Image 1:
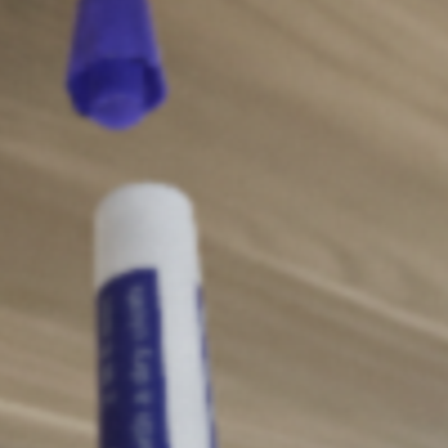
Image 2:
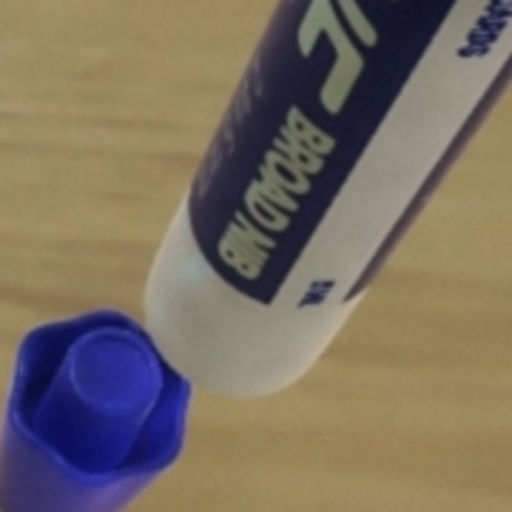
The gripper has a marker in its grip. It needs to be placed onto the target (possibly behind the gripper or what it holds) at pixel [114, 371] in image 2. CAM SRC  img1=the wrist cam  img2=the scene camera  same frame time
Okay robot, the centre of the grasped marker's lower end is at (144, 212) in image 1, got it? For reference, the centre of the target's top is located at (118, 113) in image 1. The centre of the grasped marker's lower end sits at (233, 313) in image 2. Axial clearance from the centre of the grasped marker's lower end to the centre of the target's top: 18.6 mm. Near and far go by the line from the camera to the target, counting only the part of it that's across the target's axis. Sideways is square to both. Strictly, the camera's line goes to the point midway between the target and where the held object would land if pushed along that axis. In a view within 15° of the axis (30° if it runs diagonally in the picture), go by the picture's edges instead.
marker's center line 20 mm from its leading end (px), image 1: (149, 310)
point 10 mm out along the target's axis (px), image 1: (120, 154)
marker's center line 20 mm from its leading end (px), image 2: (299, 201)
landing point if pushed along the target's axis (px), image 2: (180, 397)
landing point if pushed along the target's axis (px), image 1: (138, 133)
